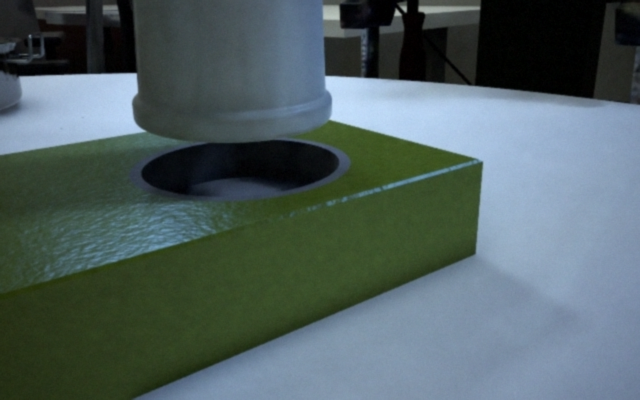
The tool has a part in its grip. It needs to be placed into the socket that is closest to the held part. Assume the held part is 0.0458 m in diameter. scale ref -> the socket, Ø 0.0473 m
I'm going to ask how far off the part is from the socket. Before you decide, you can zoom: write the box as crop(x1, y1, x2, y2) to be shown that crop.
crop(40, 0, 420, 380)
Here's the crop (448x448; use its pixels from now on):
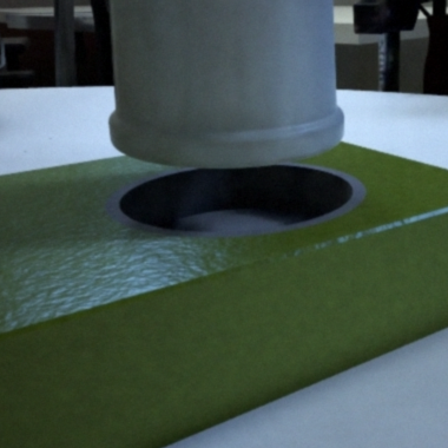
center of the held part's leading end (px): (230, 137)
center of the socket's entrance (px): (238, 192)
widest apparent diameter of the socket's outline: 233 px
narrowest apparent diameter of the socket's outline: 66 px
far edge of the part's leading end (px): (228, 113)
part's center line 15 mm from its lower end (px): (226, 61)
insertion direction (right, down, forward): [0.02, 0.94, 0.35]
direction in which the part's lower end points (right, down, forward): [-0.01, 0.93, 0.38]
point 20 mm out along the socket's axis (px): (231, 94)
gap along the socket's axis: 11.4 mm
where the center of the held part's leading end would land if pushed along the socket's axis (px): (234, 192)
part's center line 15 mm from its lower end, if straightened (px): (224, 61)

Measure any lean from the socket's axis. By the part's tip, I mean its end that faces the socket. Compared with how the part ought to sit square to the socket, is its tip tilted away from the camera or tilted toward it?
Away from the camera

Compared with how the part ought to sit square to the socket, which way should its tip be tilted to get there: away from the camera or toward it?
Toward it

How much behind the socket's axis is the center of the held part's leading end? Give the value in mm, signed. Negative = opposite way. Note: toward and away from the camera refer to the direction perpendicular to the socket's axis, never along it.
0.4

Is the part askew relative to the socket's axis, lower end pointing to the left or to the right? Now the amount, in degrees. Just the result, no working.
1° left
